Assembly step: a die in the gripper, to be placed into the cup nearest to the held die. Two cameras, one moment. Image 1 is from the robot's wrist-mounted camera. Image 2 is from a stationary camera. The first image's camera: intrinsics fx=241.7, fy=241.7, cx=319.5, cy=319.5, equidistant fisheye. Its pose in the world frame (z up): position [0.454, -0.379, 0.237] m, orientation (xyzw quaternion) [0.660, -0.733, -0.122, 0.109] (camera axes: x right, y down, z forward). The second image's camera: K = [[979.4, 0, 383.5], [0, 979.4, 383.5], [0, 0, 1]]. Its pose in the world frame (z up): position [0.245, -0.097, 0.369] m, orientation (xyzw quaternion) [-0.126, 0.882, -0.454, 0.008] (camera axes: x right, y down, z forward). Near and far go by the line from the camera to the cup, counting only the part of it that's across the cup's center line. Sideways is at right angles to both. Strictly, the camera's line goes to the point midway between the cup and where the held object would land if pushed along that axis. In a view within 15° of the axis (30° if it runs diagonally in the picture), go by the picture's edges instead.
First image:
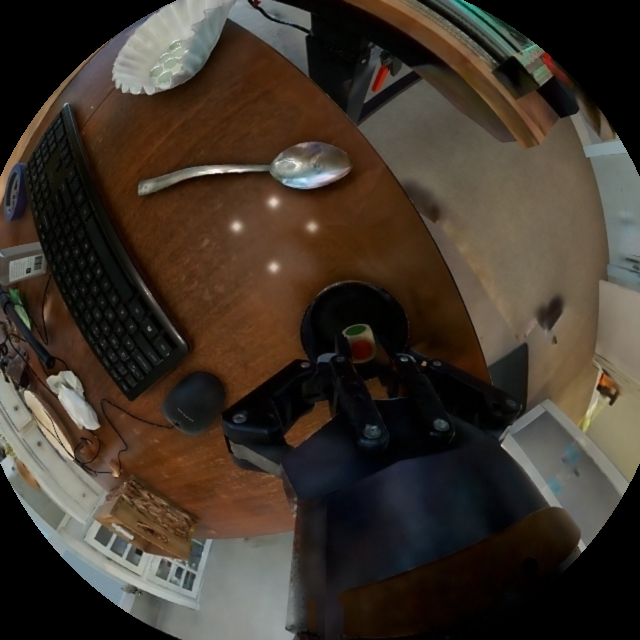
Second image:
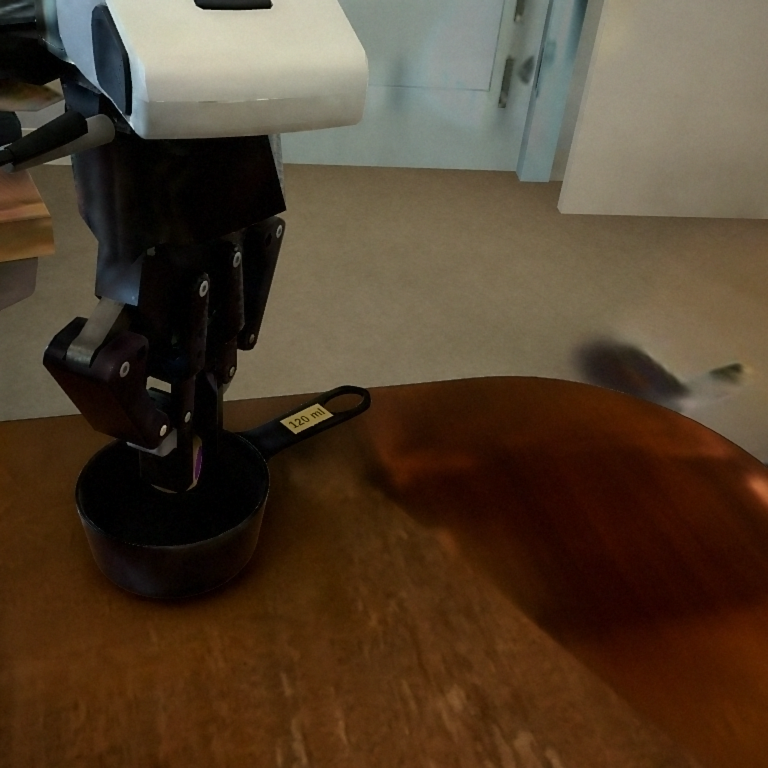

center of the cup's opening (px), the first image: (356, 335)
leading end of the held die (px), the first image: (356, 337)
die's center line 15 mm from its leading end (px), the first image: (359, 345)
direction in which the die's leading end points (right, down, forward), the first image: [0.01, -0.34, 0.94]
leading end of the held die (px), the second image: (174, 477)
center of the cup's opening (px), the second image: (173, 481)
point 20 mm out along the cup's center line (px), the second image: (172, 446)
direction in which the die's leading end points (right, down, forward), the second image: [-0.12, 0.79, 0.60]
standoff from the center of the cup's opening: 1.8 mm
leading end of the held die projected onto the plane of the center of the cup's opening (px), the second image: (174, 480)
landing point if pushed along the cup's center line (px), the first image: (356, 336)

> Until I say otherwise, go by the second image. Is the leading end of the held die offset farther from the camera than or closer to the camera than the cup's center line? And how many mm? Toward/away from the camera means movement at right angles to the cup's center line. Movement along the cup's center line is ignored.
0.1 mm farther
